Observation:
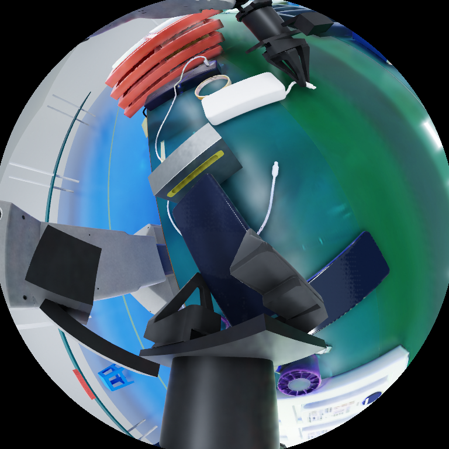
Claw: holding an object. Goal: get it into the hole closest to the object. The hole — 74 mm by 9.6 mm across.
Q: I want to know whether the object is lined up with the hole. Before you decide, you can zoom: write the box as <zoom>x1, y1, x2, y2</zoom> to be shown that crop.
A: <zoom>60, 80, 320, 340</zoom>
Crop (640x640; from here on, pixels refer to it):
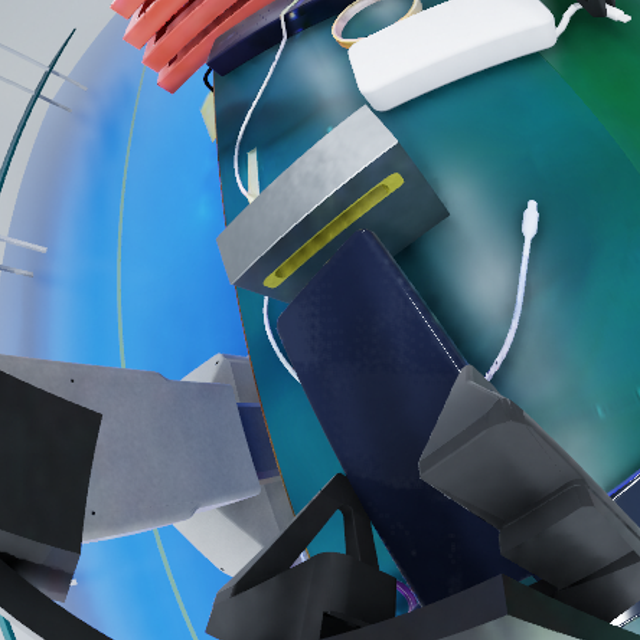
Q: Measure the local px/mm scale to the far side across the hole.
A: 1.2
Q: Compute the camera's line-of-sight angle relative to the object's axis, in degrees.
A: 51
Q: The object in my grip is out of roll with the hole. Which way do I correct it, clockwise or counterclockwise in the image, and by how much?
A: Clockwise, by 7°.
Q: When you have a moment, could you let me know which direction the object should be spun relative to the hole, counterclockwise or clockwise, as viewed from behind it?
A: Clockwise
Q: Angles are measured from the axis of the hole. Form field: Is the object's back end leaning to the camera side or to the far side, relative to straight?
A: The back end leans 6° to the camera side.
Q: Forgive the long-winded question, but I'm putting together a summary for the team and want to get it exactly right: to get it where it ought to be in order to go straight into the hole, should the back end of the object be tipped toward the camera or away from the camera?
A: Away
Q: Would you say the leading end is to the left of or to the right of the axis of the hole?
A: left
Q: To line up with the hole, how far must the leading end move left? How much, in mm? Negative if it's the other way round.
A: -15.2
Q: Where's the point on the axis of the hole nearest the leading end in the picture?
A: [340, 253]
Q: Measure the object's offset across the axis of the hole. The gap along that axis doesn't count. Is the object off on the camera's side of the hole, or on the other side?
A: the other side
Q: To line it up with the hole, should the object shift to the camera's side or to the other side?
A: the camera's side
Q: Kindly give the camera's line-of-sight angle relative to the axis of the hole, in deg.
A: 52
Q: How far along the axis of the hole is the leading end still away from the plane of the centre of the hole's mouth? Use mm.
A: 15.0 mm
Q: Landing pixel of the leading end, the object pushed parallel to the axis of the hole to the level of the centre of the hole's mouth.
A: [307, 255]
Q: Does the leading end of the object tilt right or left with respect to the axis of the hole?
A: left
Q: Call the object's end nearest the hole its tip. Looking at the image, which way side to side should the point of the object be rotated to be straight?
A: Right
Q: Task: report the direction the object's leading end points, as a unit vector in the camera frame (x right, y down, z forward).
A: [-0.49, -0.78, 0.39]
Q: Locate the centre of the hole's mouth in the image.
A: [329, 232]
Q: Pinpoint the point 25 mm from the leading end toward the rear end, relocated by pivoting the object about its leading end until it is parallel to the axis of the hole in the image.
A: [338, 316]
